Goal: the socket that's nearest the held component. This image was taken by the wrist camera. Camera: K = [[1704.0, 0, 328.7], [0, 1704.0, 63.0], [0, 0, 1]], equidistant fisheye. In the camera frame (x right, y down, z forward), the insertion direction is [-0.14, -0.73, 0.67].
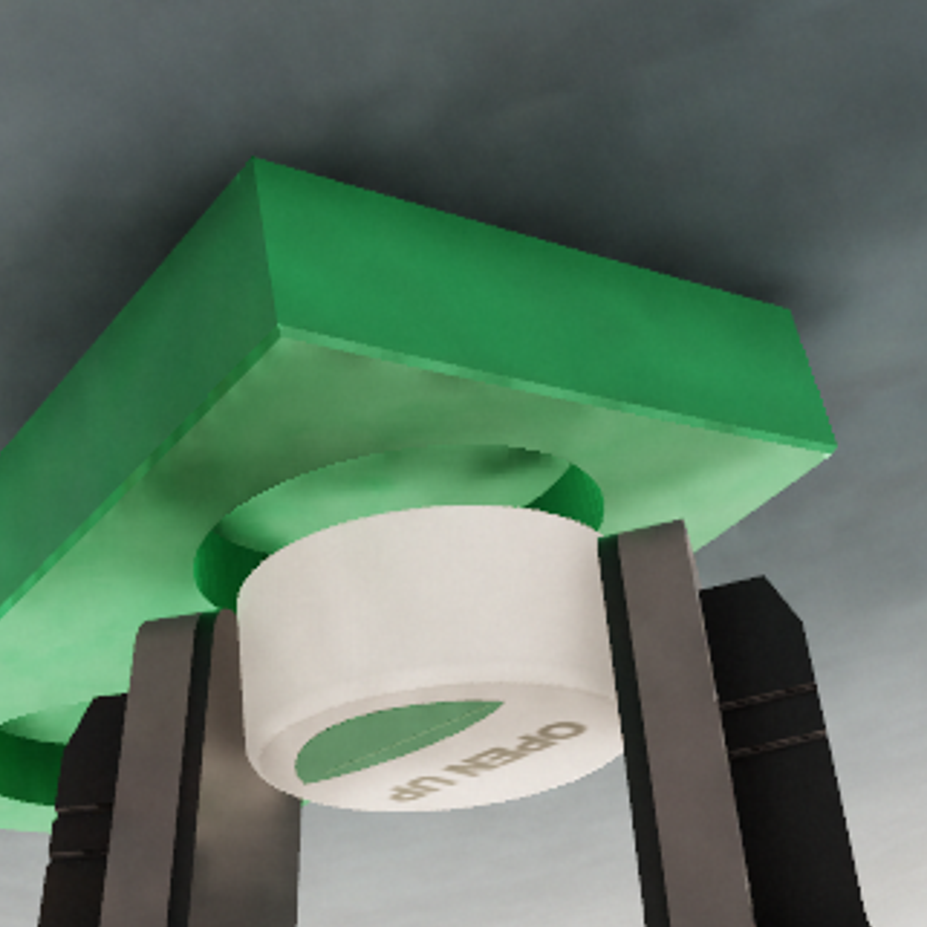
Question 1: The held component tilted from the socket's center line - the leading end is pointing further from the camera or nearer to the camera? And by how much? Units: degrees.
1° further
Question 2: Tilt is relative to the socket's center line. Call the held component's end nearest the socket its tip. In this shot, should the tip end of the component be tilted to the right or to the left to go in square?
It should be tilted to the left.
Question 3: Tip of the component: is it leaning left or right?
Right.
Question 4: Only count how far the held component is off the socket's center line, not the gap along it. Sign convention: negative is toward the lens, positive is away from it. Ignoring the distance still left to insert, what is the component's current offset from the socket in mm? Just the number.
-9.0
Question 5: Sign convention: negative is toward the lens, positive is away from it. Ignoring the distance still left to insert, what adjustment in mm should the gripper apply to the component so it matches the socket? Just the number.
9.0
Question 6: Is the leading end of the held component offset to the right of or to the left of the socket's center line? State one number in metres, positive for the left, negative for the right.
-0.0018
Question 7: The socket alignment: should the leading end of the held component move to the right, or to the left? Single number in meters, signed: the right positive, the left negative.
-0.0018
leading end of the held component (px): [431, 595]
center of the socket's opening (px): [400, 549]
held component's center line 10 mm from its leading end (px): [442, 707]
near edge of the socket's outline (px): [381, 452]
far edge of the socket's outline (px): [416, 628]
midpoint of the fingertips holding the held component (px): [440, 702]
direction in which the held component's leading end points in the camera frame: [-0.06, -0.73, 0.68]
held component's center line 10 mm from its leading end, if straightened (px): [453, 706]
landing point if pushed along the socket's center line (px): [413, 500]
